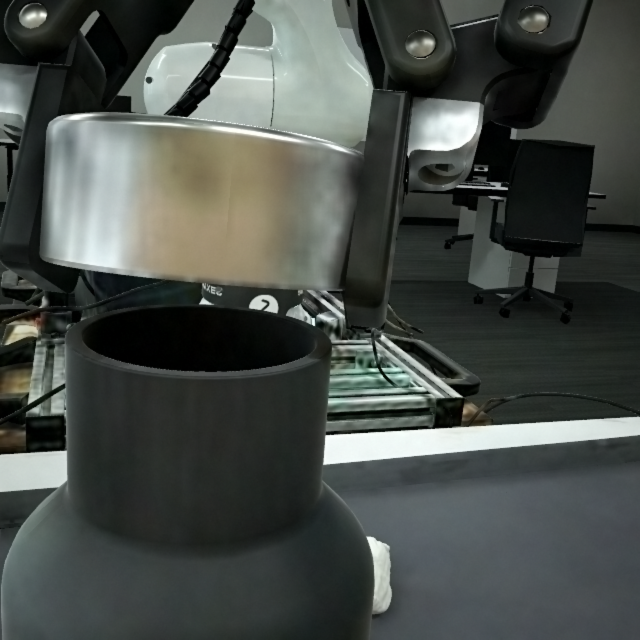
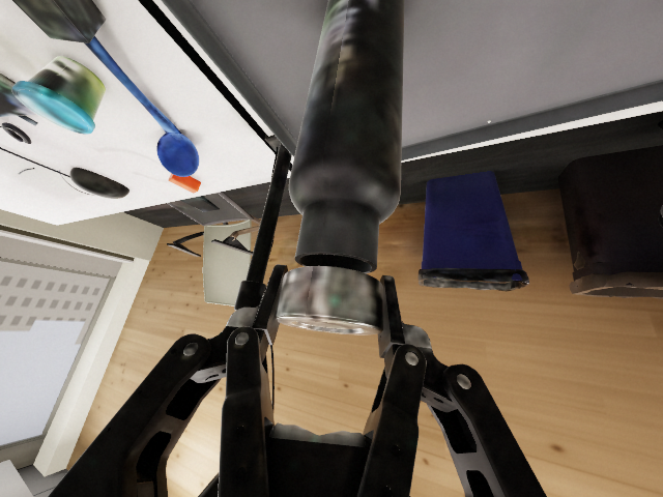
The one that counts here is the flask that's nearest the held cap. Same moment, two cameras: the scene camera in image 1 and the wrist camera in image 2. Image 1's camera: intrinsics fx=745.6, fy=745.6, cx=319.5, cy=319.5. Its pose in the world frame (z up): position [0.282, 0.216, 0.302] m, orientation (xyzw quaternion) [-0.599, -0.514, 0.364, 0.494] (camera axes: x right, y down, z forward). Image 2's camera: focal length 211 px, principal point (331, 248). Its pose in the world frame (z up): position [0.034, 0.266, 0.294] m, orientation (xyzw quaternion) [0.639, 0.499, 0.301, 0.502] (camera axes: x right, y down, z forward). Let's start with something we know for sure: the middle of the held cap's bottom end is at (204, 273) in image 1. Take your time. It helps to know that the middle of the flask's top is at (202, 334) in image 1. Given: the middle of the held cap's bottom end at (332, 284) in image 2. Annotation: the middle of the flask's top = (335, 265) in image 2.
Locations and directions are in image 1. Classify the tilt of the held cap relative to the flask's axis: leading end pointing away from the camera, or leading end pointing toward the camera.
toward
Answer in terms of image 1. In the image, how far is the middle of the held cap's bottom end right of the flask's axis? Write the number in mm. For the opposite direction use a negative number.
0
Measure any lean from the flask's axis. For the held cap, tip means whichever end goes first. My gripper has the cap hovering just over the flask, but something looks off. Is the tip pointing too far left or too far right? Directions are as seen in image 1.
Too far left.
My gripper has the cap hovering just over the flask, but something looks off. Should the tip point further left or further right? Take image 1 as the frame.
Further right.
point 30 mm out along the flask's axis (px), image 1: (207, 169)
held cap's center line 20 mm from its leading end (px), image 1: (213, 161)
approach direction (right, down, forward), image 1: [-0.07, 0.97, 0.25]
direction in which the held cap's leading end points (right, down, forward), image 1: [-0.10, 0.99, 0.10]
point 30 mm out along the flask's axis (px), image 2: (329, 318)
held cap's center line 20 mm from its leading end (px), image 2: (329, 321)
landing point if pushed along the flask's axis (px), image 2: (335, 265)
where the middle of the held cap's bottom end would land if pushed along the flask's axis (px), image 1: (202, 333)
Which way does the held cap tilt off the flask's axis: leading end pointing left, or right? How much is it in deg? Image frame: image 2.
left, 0.5°
